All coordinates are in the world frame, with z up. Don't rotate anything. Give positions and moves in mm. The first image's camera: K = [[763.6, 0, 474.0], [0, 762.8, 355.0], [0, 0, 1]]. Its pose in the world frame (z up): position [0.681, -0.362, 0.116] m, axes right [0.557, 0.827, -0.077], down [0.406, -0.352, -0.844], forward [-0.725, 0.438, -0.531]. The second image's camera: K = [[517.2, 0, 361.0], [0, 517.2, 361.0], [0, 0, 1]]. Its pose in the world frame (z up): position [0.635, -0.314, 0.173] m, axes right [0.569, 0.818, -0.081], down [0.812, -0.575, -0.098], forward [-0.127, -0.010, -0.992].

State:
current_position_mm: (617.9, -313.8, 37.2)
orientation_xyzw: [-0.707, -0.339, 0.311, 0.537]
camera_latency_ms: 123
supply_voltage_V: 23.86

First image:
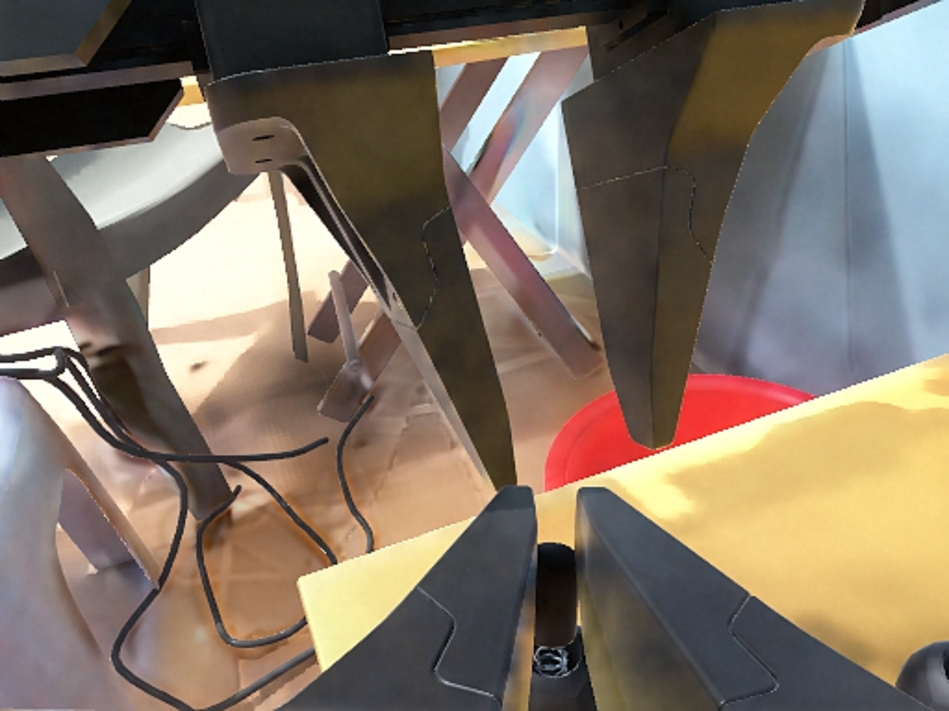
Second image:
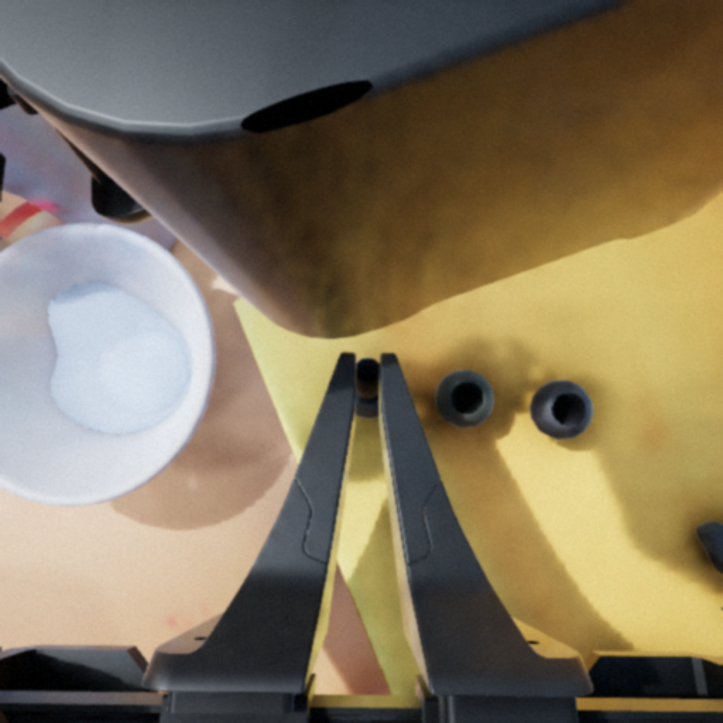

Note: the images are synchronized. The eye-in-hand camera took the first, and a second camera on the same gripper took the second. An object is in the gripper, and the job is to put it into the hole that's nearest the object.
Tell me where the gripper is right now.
(617.9, -313.8, 37.2)
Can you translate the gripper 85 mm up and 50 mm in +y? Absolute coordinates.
(617.9, -263.8, 122.2)
